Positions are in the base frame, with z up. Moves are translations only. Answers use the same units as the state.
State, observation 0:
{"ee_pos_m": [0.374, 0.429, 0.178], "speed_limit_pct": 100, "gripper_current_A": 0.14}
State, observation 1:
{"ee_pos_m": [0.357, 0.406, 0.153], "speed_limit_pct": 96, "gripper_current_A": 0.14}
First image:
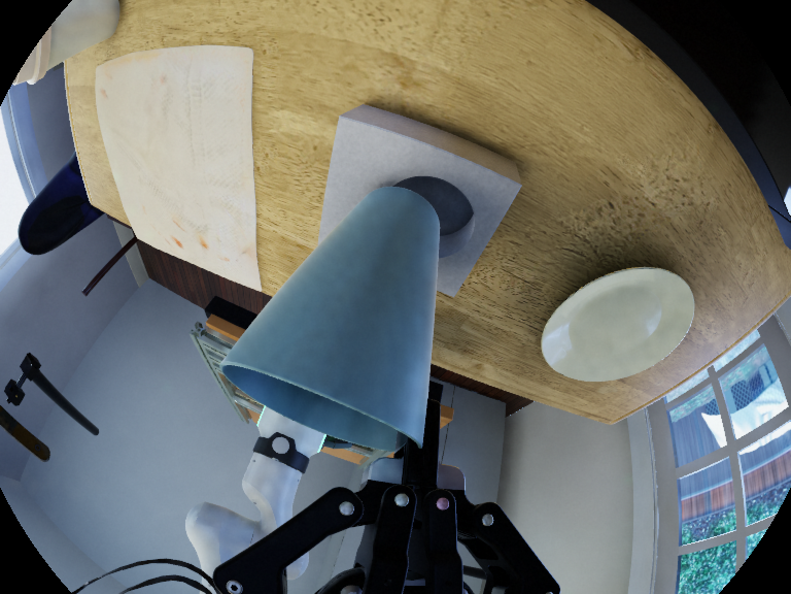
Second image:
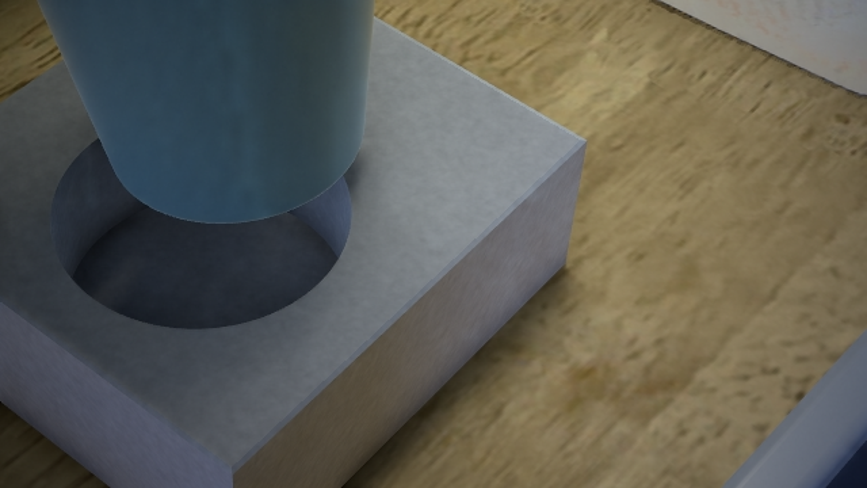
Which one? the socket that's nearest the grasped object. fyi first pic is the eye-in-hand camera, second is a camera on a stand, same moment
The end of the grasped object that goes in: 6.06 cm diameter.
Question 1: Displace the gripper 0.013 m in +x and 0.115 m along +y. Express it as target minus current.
[0.013, 0.115, 0.000]
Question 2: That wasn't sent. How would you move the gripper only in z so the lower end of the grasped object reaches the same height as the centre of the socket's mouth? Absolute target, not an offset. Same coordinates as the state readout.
[0.357, 0.406, 0.148]
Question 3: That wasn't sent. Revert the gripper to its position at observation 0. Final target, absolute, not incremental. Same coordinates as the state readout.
[0.374, 0.429, 0.178]
